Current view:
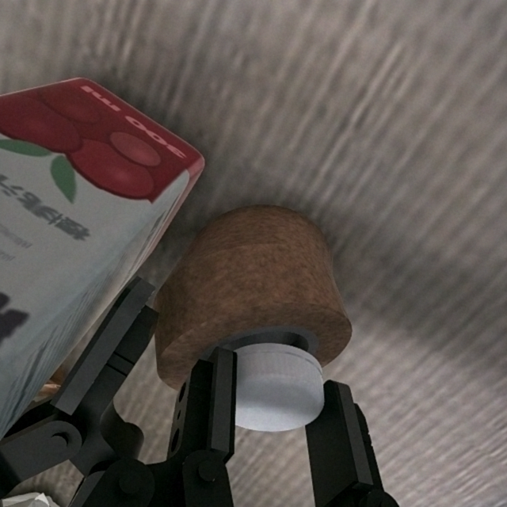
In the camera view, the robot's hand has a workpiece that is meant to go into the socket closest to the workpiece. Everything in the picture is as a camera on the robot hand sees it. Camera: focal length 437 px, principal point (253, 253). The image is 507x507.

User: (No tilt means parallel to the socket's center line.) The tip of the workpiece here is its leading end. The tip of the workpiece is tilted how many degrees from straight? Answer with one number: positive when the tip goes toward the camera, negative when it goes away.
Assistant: -11°
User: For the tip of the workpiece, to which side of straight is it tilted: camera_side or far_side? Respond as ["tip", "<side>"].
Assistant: ["tip", "far_side"]
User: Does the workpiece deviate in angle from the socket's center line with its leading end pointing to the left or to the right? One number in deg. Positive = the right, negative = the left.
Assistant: 12
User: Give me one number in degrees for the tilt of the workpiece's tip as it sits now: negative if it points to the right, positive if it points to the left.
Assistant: -12°
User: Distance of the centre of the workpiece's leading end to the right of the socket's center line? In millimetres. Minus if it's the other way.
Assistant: 2.9
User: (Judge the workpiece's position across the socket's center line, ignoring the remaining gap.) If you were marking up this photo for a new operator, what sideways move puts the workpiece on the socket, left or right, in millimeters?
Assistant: Left, 2.9 mm
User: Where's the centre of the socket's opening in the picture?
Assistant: (257, 358)
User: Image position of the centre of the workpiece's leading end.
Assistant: (268, 372)
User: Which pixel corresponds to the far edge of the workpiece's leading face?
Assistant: (272, 399)
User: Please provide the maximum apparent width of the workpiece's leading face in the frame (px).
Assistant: 105
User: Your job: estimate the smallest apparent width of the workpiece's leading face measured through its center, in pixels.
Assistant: 57
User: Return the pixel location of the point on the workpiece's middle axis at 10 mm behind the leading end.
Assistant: (268, 397)
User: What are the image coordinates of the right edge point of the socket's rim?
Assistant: (308, 345)
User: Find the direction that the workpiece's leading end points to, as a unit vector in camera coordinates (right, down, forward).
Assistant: [0.03, -0.68, 0.73]
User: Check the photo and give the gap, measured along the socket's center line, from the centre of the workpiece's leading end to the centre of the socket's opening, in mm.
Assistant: 6.8
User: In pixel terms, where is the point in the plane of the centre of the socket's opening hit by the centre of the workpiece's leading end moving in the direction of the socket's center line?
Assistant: (264, 355)
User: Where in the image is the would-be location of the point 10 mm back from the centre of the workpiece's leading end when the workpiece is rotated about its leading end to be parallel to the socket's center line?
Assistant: (275, 399)
